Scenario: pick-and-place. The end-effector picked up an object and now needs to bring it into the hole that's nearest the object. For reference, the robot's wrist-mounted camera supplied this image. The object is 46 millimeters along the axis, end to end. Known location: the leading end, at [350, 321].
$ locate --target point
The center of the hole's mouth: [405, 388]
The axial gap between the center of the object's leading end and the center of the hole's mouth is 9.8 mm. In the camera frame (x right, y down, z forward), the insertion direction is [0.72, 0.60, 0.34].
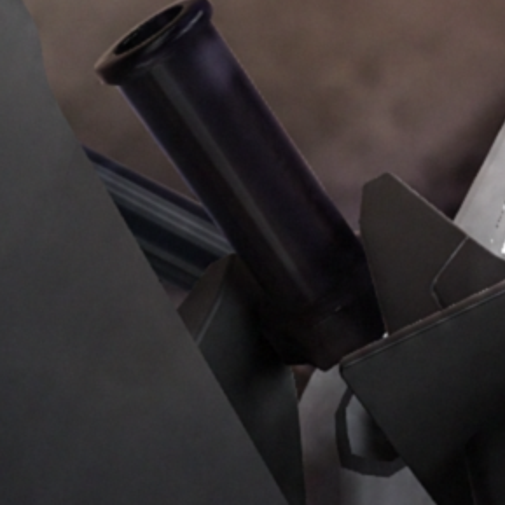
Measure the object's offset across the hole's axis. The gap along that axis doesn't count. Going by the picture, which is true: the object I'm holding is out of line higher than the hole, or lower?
higher

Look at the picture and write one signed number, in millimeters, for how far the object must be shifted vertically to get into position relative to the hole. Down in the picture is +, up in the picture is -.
+2.4 mm

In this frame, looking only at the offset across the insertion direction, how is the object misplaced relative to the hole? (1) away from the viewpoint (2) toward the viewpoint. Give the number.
1

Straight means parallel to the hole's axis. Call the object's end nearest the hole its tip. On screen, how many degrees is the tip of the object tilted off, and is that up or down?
14°, down

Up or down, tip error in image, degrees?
Down 14°

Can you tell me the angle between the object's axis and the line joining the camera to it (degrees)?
62°

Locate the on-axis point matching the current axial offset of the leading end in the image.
[352, 347]

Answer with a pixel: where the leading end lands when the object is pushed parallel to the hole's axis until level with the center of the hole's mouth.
[401, 362]

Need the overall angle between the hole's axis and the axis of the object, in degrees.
14°
